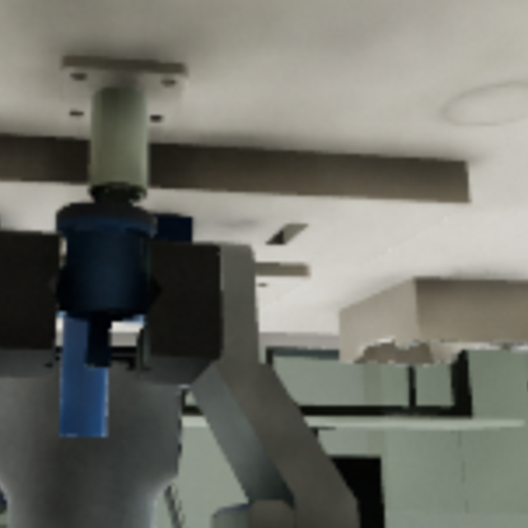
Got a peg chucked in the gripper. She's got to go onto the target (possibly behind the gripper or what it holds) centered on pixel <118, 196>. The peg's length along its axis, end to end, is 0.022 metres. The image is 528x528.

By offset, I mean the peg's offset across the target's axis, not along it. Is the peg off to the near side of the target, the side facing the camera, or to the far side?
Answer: far
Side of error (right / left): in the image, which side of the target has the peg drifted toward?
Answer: Left
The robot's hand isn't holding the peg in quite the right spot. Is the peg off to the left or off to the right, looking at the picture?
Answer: It's off to the left.
